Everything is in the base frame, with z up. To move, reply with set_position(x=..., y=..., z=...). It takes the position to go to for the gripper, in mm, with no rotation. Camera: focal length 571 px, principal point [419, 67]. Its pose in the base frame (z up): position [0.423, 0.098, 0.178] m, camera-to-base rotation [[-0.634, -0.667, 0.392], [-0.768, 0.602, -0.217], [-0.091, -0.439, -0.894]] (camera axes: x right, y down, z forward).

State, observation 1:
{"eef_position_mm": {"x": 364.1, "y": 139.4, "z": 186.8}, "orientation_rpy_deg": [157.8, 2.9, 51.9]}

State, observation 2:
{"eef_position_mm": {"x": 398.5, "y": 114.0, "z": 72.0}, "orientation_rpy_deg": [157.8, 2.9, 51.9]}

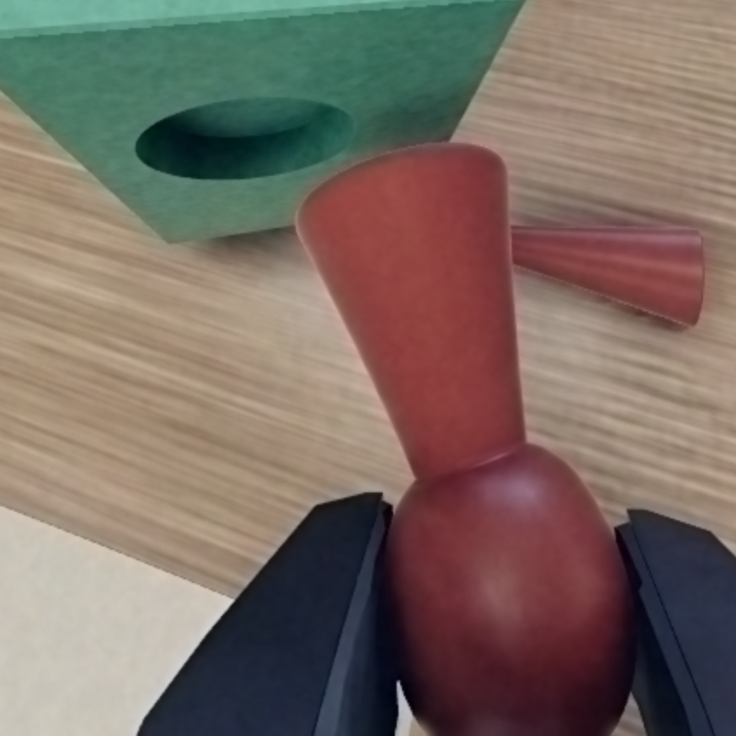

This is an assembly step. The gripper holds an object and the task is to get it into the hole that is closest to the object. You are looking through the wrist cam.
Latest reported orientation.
[157.8, 2.9, 51.9]

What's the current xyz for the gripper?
{"x": 398.5, "y": 114.0, "z": 72.0}

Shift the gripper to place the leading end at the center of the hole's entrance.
set_position(x=423.6, y=130.3, z=73.2)

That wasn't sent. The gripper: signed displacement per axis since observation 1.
{"x": 34.4, "y": -25.4, "z": -114.8}

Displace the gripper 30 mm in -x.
set_position(x=368.5, y=114.0, z=72.0)
